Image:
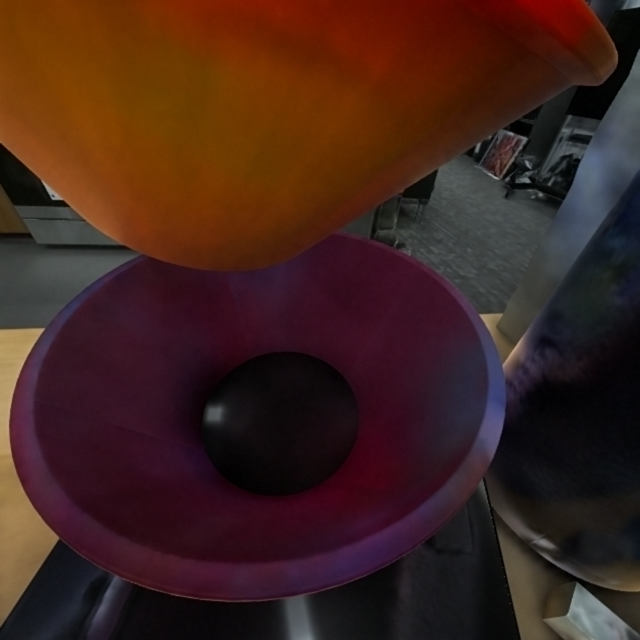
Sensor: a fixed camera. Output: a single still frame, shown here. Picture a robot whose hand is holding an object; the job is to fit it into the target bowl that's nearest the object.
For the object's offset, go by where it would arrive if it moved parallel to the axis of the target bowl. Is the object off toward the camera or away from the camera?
away from the camera

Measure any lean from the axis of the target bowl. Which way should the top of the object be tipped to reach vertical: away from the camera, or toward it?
away

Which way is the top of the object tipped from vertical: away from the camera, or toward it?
toward

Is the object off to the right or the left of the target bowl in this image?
The left

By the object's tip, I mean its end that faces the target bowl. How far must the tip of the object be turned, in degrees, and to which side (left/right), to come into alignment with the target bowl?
15 degrees, right

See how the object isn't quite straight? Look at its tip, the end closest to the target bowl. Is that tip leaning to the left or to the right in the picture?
Left

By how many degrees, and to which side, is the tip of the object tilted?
15° to the left
